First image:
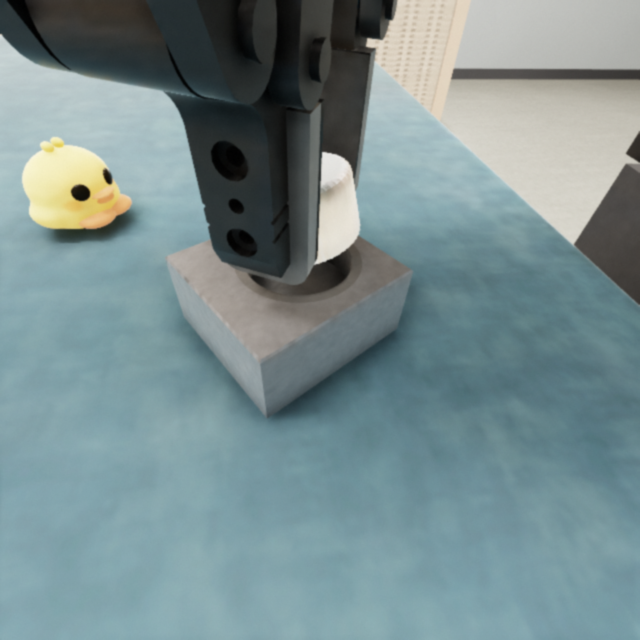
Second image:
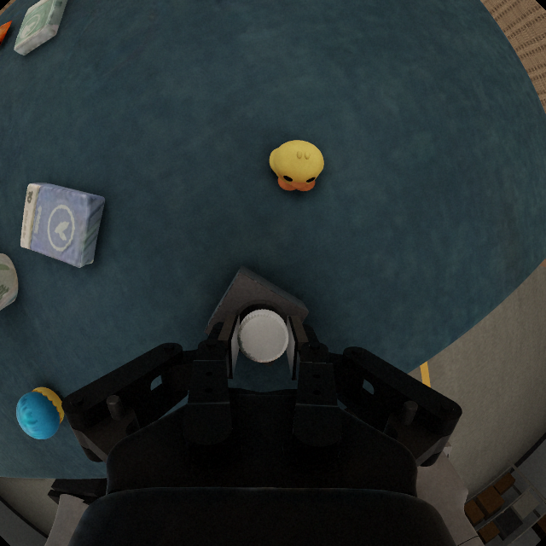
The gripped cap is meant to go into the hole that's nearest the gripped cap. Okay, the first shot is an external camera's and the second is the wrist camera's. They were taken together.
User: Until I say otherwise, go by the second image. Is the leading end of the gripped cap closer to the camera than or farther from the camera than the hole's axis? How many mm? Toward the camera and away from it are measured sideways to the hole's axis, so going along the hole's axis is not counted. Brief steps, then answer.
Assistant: The second image: leading end at [263, 332], hole at [260, 326]
The first image: leading end at [305, 235], hole at [298, 258]
Let g be the gap along the axis, d the offset away from the second image's camera, and s the offset to the right in the second image
s ≈ 1.4 mm
In the second image it looks 4.3 mm out along the axis: 0.39 g + 0.92 d - 0.01 s = 4.3
In the first image it looks 6.3 mm out along the axis: 0.8 g - 0.17 d + 0.58 s = 6.3
Solving: g = 7.2 mm, d = 1.6 mm
So: 1.6 mm farther
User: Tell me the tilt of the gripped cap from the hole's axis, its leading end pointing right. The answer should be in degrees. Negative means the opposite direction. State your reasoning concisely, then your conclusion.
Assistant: Leading end at [263, 332]
10 mm back along its center line: [262, 336]
If it were straight, that would be at [263, 339]
The difference has a component of 0.3 px left
At about 1.72 px/mm, that's 0.3 / 1.72 = 0.2 mm
Its back end leans asin(0.2 / 10) = 1° that way, so its leading end points right
So: 1
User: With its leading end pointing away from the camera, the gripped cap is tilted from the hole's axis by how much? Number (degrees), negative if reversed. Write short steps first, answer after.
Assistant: Leading end at [263, 332]
10 mm back along its center line: [262, 336]
If it were straight, that would be at [263, 339]
The difference has a component of 3.5 px closer to the camera
At about 1.53 px/mm, that's 3.5 / 1.53 = 2.3 mm
Its back end leans asin(2.3 / 10) = 13° that way, so its leading end points farther from the camera
So: 13
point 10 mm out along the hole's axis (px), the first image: [298, 228]
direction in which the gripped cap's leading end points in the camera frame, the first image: [0.19, 0.70, 0.68]
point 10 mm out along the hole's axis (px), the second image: [260, 332]
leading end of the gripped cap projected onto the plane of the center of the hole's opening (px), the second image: [262, 328]
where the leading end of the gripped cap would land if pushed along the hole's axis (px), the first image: [305, 256]
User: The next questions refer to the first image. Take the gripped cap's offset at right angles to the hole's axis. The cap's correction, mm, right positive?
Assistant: -2.0 mm
